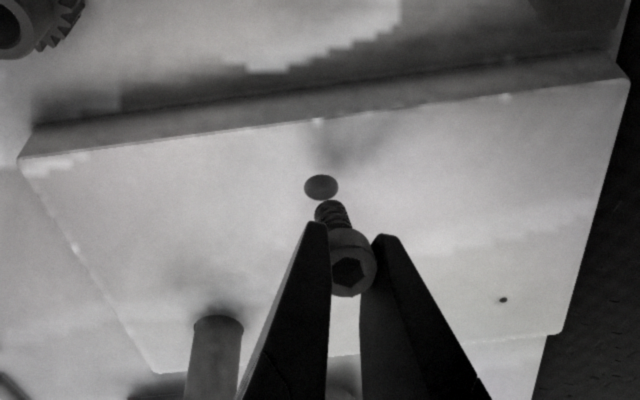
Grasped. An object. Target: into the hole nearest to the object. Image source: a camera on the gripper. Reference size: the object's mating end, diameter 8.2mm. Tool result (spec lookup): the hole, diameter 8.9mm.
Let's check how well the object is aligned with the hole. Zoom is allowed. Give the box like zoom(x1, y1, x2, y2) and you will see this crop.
zoom(180, 130, 400, 350)
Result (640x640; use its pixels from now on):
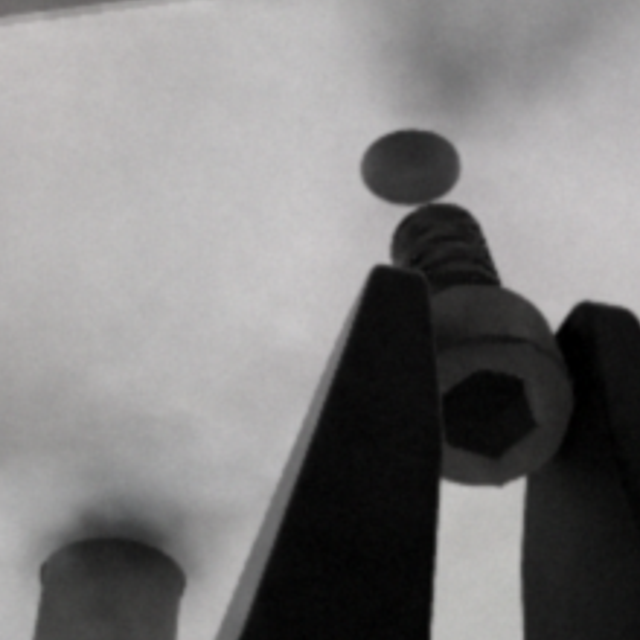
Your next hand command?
Swing the object's back end 6° left and 18° away from the camera, pivoting on its leading end. Shift the object 1.9 mm left. Then guide it straight in.
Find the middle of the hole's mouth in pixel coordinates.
(411, 168)
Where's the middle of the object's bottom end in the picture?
(436, 243)
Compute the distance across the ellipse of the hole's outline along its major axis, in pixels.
99 px
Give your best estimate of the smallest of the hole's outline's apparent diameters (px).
74 px
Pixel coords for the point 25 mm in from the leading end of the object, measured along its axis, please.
(480, 388)
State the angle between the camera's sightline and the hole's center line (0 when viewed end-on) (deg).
41°
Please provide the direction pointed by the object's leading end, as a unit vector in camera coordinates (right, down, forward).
[-0.11, -0.40, 0.91]
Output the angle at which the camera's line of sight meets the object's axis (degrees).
26°
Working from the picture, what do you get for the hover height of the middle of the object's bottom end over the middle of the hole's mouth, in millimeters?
9.6 mm
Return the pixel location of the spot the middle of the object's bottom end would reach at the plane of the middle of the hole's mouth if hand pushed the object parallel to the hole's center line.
(432, 170)
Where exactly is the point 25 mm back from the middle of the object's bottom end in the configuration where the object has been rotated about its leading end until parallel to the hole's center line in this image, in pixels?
(449, 472)
